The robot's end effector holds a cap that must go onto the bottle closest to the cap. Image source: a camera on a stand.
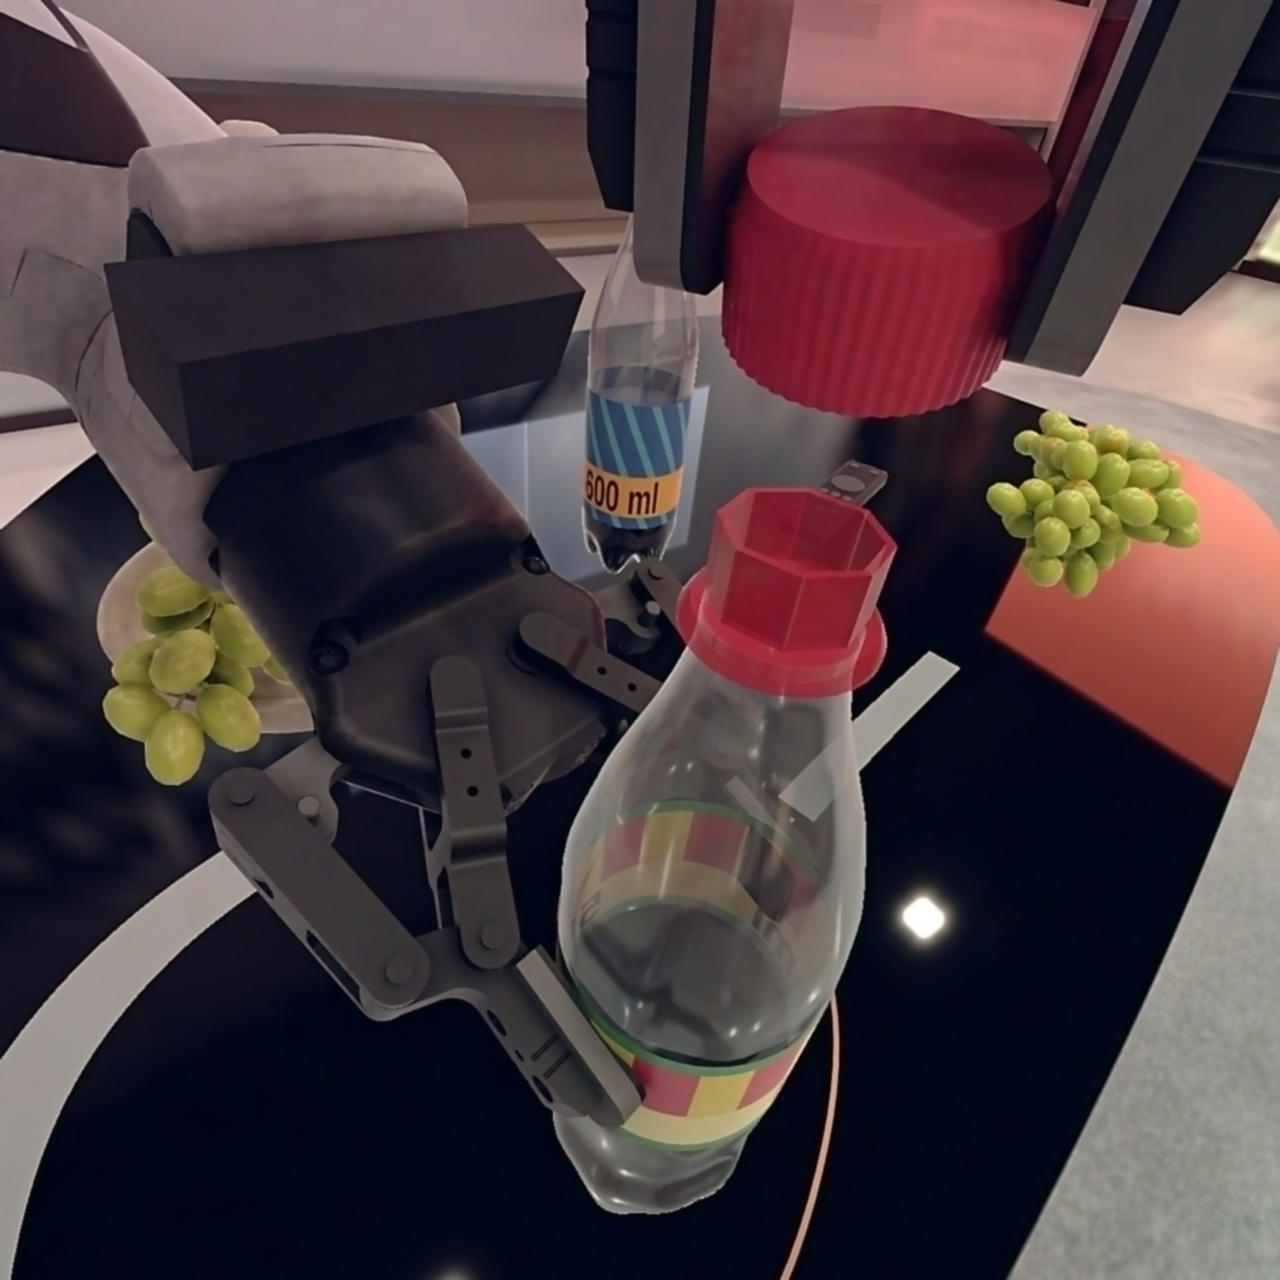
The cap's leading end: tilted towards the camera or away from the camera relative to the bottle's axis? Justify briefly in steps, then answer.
If it were straight, the cap would be seen about 75° from end-on
It's seen about 58° from end-on
Its top leans 75 - 58 = 17° towards the camera, so its leading end points away from the camera
=> Away
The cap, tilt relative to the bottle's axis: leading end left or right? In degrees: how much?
Right, 2 deg
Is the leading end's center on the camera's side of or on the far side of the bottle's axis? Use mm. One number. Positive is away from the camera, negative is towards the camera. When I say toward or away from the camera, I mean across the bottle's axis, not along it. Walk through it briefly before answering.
Leading end at (859, 326), bottle at (805, 528)
Gap along the axis ≈ 28.2 mm
Pushed straight on, it lands at (801, 544)
Its miss has a component of 17.3 px towards the camera
Scale that way ≈ 3.68 px/mm
Offset = 17.3 / 3.68 = 4.7 mm
=> -4.7
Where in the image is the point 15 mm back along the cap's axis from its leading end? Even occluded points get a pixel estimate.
(892, 180)
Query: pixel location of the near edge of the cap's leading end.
(838, 415)
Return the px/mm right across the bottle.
7.3
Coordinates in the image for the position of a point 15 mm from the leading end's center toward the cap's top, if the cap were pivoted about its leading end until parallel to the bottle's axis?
(902, 166)
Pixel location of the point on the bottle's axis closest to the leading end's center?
(861, 315)
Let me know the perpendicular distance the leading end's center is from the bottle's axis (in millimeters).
4.7 mm
